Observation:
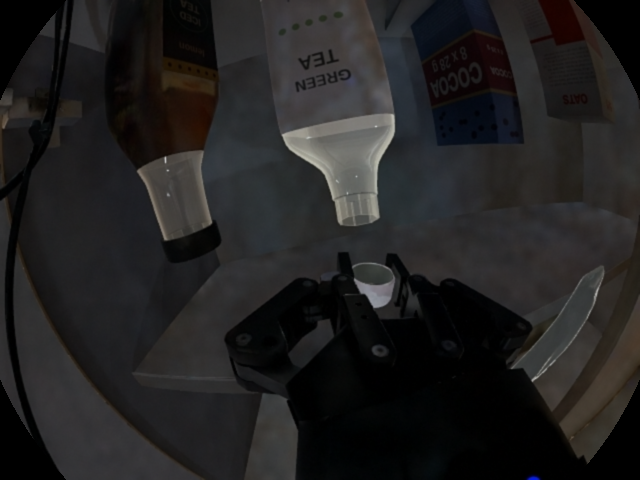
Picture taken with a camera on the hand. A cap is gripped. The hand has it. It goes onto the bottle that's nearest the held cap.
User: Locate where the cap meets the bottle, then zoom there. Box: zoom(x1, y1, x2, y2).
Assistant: zoom(320, 200, 430, 310)
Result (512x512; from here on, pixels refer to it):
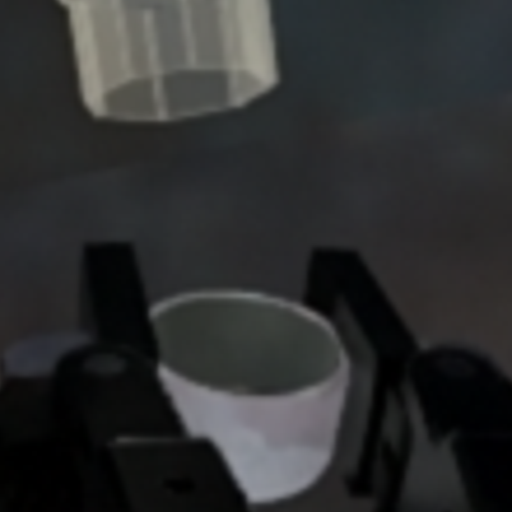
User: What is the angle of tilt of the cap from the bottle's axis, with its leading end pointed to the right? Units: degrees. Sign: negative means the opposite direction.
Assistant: 11.8
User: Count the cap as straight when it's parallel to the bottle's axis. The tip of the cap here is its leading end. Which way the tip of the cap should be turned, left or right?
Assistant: It should be turned to the left.
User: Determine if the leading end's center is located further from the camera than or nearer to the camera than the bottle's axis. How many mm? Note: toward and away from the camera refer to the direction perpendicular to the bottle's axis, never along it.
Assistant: Can't tell exactly from this view: probably between 9.0 mm nearer and 1.0 mm further. I'd look again from closer, or from another side.
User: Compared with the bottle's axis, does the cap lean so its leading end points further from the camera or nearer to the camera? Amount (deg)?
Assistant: 1.7° nearer
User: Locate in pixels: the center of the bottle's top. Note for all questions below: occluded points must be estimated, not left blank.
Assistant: [178, 91]
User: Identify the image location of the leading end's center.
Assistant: [243, 342]
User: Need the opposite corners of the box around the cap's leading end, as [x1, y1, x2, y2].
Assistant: [133, 291, 351, 402]
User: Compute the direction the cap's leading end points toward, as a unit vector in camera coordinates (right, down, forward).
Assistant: [0.03, -0.93, -0.38]
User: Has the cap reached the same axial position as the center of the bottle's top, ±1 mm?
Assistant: no
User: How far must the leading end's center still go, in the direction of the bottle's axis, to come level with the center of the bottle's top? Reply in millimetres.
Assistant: 35.9 mm
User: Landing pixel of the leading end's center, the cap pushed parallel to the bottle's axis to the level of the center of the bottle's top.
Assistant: [215, 88]
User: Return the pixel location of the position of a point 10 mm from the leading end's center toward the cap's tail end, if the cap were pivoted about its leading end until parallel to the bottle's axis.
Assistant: [248, 404]
